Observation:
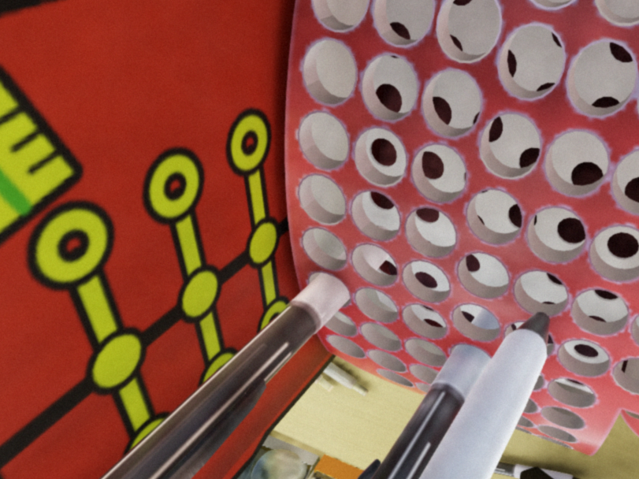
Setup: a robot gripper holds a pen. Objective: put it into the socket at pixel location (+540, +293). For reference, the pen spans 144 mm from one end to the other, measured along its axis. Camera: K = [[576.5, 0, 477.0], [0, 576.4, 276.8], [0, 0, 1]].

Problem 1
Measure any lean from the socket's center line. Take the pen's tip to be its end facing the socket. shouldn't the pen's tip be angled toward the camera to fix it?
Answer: yes

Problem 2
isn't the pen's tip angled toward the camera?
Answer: no

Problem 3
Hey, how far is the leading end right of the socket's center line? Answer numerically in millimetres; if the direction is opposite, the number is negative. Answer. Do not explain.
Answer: 2.8

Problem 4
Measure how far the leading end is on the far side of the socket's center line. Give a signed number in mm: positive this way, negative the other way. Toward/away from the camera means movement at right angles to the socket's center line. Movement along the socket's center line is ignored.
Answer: 4.3

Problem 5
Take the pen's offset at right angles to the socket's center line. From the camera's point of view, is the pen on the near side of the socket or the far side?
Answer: The far side.

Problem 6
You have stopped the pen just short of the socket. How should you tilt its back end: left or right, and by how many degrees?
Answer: Right, 3°

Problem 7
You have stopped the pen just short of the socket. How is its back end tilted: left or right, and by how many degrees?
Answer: Left, 3°

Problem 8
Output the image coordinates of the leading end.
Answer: (543, 316)

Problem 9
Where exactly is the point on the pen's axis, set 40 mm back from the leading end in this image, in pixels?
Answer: (479, 435)

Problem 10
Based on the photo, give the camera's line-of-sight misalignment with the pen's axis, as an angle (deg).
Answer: 39°

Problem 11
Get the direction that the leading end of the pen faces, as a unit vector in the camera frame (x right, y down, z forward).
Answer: [0.38, -0.50, 0.78]

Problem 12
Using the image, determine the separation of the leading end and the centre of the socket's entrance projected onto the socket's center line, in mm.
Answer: 2.2 mm

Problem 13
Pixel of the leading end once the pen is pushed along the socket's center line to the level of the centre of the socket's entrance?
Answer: (545, 310)
